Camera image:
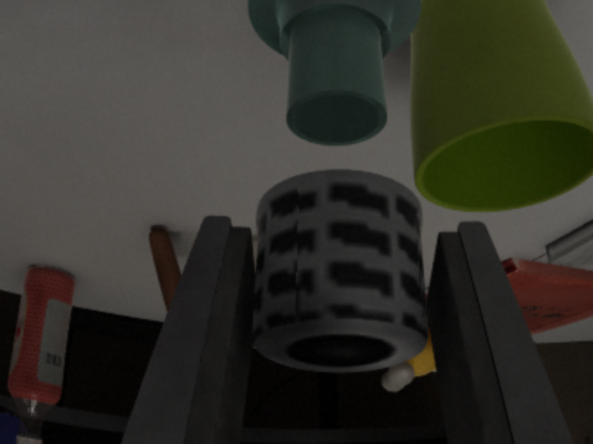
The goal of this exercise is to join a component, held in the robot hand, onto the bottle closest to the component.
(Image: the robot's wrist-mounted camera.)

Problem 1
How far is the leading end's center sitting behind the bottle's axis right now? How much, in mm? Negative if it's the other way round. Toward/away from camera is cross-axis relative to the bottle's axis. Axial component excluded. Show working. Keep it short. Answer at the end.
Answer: Leading end at [339, 218], bottle at [336, 120]
Gap along the axis ≈ 24.0 mm
Pushed straight on, it lands at [336, 100]
Its miss has a component of 20.0 px toward the viewer
Scale that way ≈ 2.93 px/mm
Offset = 20.0 / 2.93 = 6.8 mm
=> -6.8
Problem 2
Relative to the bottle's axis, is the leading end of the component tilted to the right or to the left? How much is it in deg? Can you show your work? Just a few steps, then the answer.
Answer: Leading end at [339, 218]
20 mm back along its center line: [340, 331]
If it were straight, that would be at [342, 336]
The difference has a component of 1.9 px to the left
At about 6.72 px/mm, that's 1.9 / 6.72 = 0.3 mm
Its back end leans asin(0.3 / 20) = 1° that way, so its leading end points to the right
=> right, 1°
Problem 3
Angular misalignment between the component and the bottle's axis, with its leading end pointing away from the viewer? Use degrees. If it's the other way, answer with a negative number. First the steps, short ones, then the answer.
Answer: If it were straight, the component would be seen about 67° from end-on
It's seen about 58° from end-on
Its back end leans 67 - 58 = 9° toward the viewer, so its leading end points away from the viewer
=> +9
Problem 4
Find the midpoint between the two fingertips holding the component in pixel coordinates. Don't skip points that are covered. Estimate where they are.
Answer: [343, 269]
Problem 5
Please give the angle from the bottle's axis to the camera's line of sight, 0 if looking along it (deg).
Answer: 57°
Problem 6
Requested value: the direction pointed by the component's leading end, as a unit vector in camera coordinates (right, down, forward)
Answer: [-0.02, -0.72, 0.69]
